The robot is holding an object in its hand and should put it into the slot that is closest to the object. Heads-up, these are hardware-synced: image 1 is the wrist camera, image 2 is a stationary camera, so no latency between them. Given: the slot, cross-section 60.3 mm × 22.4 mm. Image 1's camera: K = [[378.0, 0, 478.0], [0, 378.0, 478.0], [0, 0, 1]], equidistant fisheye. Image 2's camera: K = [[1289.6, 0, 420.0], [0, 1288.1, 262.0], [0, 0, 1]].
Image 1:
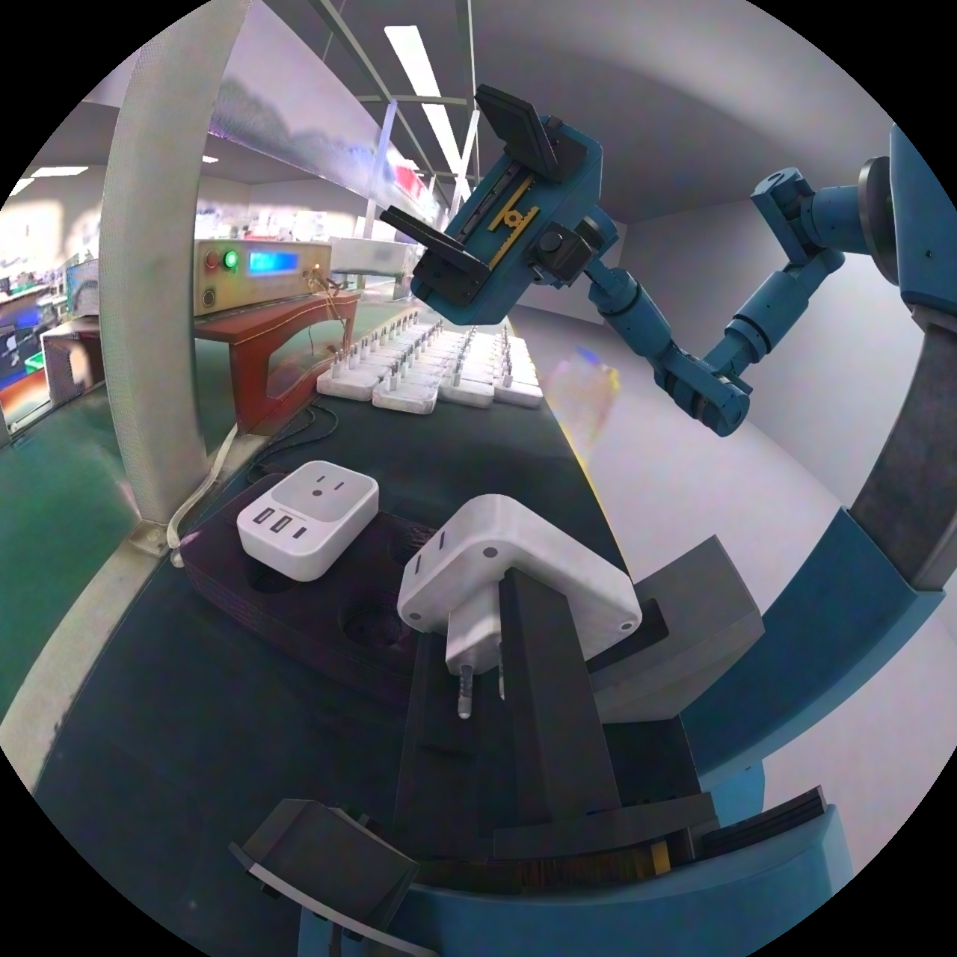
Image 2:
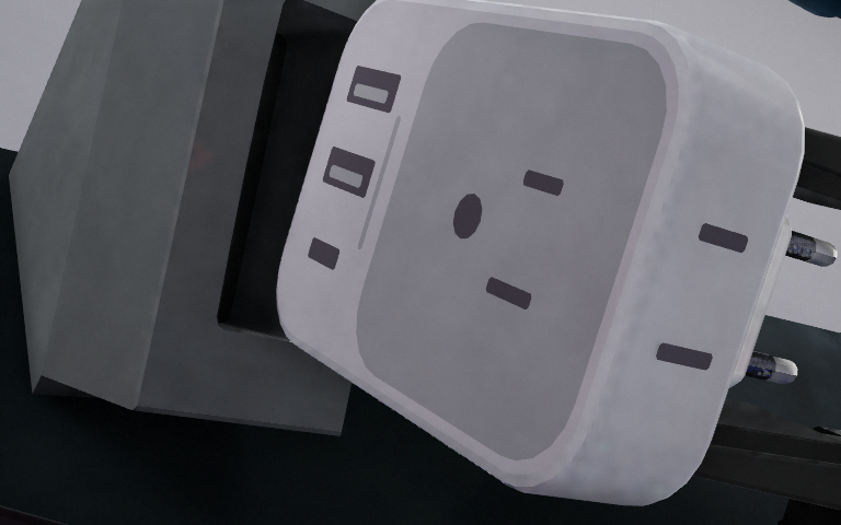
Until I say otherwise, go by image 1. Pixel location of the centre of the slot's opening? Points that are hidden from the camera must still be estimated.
(606, 643)
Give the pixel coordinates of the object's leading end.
(594, 635)
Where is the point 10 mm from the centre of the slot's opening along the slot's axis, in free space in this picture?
(596, 638)
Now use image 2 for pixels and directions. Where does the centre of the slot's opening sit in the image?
(299, 173)
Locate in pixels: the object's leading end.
(359, 170)
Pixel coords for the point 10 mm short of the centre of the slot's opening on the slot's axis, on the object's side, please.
(331, 175)
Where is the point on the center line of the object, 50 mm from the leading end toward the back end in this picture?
(528, 233)
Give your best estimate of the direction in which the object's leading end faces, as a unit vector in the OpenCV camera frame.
[-0.51, -0.23, 0.83]
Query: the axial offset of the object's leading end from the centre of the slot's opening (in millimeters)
15.9 mm
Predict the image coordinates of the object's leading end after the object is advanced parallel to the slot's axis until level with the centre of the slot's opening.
(306, 167)
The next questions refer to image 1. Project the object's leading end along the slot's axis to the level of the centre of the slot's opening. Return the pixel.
(609, 644)
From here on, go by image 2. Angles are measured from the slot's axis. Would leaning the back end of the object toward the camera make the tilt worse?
Yes
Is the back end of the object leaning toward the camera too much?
Yes
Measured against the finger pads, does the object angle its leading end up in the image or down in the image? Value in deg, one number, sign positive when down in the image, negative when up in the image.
-1
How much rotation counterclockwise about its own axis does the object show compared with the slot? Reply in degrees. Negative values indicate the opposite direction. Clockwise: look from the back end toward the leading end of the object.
0
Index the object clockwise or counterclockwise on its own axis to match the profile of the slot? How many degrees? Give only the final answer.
0°
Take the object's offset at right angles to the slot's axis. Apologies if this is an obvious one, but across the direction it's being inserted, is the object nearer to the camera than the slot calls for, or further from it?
further
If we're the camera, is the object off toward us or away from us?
away from us
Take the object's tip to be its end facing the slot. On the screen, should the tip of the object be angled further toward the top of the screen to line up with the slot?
No
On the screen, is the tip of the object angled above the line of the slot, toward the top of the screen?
Yes
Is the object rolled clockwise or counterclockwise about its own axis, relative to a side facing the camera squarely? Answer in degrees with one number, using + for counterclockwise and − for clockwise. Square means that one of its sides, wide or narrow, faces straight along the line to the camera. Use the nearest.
+4
